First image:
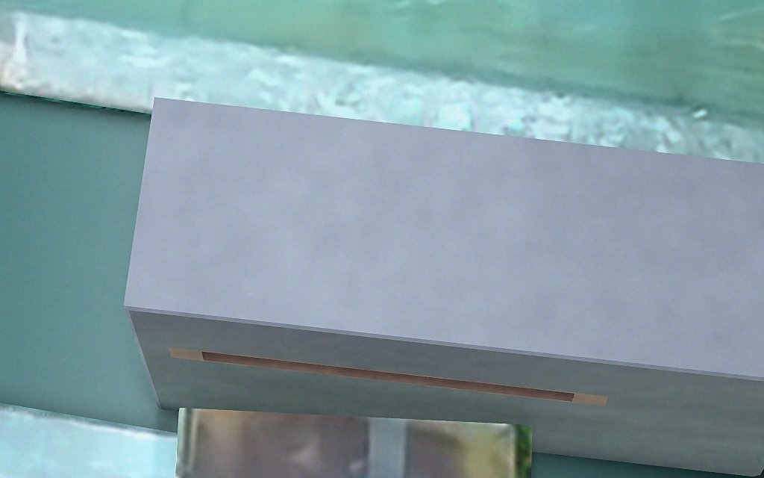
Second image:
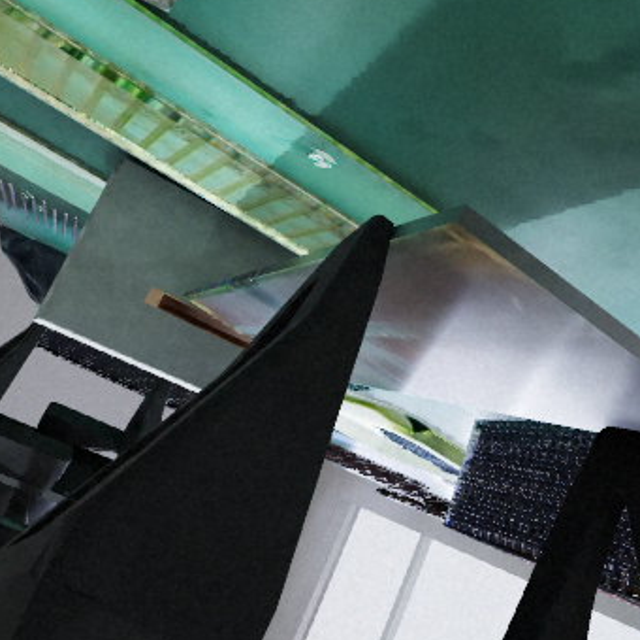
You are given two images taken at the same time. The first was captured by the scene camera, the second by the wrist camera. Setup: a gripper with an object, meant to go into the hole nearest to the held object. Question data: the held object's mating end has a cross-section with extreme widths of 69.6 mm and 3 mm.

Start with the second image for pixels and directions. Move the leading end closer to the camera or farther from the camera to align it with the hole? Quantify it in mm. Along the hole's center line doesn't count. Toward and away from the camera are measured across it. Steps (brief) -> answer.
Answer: The second image: leading end at [248, 334], hole at [231, 334]
The first image: leading end at [356, 415], hole at [387, 376]
Let g be the gap along the axis, d the offset away from the second image's camera, and s the offset downward in the second image
s ≈ 0.1 mm
In the second image it looks 7.8 mm out along the axis: 0.28 g + 0.96 d = 7.8
In the first image it looks 8.3 mm out along the axis: 0.97 g + 0.11 d - 0.21 s = 8.3
Solving: g = 7.9 mm, d = 5.8 mm
Final answer: Closer, 5.8 mm
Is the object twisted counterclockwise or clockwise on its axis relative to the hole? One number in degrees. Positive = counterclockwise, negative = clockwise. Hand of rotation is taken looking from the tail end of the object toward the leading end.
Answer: -7
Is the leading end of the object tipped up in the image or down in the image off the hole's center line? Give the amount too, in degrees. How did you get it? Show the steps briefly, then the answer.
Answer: Leading end at [248, 334]
50 mm back along its center line: [275, 335]
If it were straight, that would be at [286, 333]
The difference has a component of 1.3 px down in the image
At about 2.44 px/mm, that's 1.3 / 2.44 = 0.5 mm
Its tail end leans asin(0.5 / 50) = 1° that way, so its leading end points up in the image
Final answer: Up, 1°
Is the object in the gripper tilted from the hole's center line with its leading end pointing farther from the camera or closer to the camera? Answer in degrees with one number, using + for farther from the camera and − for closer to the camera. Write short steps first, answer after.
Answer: Leading end at [248, 334]
50 mm back along its center line: [275, 335]
If it were straight, that would be at [286, 333]
The difference has a component of 10.8 px closer to the camera
At about 2.3 px/mm, that's 10.8 / 2.3 = 4.7 mm
Its tail end leans asin(4.7 / 50) = 5° that way, so its leading end points farther from the camera
Final answer: 5
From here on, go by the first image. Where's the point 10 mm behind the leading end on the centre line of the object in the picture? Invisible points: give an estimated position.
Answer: [354, 464]
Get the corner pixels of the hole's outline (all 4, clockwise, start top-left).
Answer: [201, 351], [574, 393], [572, 401], [203, 360]
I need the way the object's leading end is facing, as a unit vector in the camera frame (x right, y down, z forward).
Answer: [0.04, -0.94, 0.34]
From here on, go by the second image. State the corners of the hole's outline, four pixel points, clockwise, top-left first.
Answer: [164, 293], [299, 359], [294, 372], [157, 307]
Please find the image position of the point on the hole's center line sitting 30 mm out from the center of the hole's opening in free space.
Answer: [251, 334]
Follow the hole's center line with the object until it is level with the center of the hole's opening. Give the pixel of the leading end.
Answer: [243, 334]
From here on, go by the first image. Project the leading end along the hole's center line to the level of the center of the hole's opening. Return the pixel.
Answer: [361, 376]
